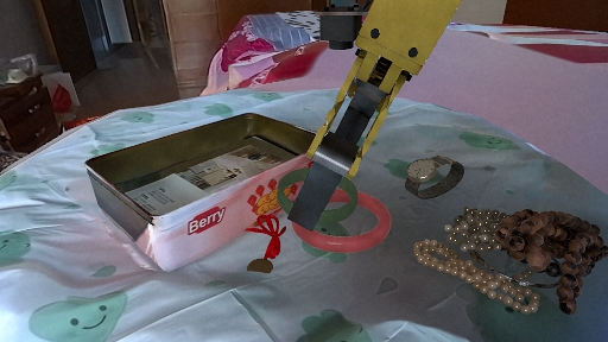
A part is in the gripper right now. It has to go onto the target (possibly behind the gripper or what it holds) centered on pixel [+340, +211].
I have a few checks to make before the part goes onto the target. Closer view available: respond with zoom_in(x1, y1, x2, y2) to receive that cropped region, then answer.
zoom_in(190, 100, 410, 320)
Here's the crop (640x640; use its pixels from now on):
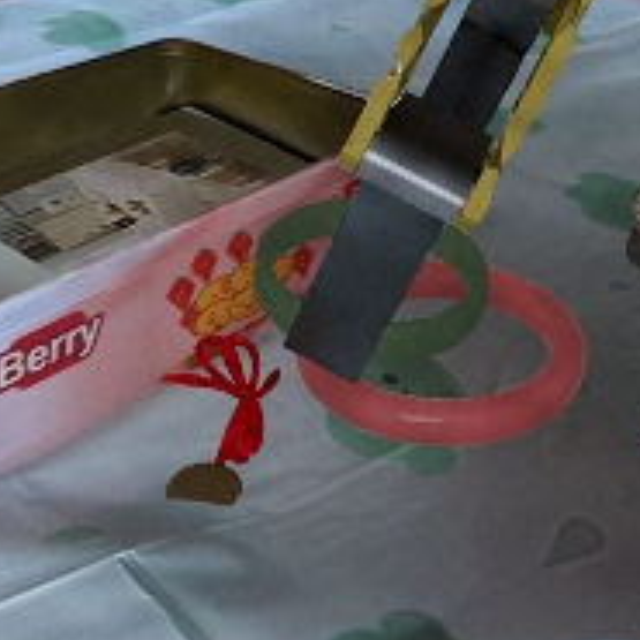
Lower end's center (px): (368, 291)
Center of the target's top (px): (439, 326)
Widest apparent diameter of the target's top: 279 px
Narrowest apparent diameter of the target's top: 154 px
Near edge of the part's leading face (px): (363, 364)
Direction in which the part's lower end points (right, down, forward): [-0.09, 0.85, 0.52]
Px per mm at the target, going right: 3.4
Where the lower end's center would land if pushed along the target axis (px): (368, 313)
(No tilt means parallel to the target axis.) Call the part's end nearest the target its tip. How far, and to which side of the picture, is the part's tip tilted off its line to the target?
6.3° to the left
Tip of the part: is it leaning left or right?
Left.
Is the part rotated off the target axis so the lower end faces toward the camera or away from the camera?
Away
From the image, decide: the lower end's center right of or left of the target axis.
Left
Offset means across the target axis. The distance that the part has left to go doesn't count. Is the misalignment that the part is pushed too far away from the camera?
Yes
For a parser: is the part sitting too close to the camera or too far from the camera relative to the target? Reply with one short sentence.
It is too far from the camera.
